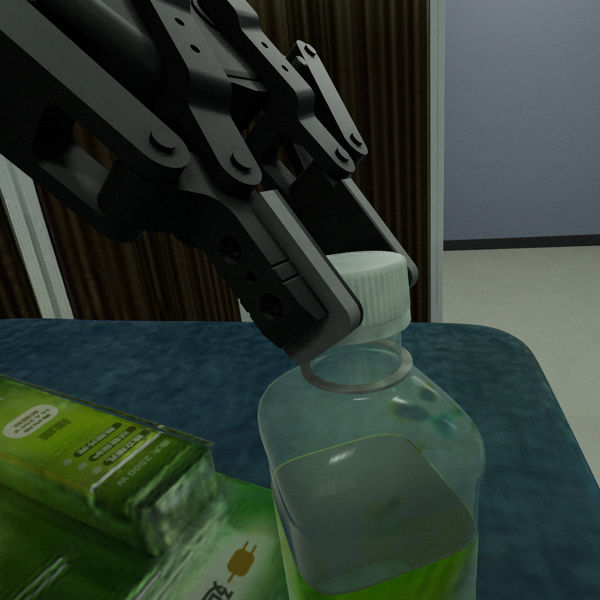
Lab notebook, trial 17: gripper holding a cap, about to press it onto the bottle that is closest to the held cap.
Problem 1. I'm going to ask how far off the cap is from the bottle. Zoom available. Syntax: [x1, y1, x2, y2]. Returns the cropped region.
[270, 200, 480, 410]
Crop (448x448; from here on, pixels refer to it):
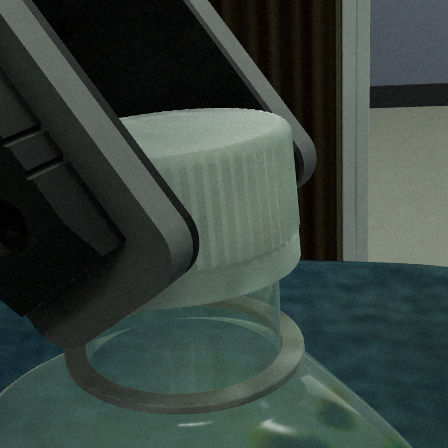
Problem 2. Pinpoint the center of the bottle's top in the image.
x=182, y=341
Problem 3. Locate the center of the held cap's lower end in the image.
x=174, y=263
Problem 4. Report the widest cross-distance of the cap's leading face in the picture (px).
247
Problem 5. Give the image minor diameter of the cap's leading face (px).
81
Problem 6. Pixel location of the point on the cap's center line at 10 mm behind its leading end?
x=166, y=189
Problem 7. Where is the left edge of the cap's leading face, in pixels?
x=54, y=275
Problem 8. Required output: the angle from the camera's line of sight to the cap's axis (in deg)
71
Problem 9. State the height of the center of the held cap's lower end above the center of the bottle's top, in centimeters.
1.15
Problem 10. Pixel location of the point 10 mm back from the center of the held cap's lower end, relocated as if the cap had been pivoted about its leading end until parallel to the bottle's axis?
x=169, y=190
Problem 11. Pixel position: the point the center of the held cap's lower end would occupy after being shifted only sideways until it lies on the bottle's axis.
x=176, y=263
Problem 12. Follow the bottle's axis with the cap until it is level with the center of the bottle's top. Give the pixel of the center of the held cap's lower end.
x=180, y=341
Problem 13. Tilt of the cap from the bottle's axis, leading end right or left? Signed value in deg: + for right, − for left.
2
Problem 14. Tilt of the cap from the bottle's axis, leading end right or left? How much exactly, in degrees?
2° right
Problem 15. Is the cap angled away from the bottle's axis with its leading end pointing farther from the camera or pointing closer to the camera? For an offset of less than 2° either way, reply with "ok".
closer
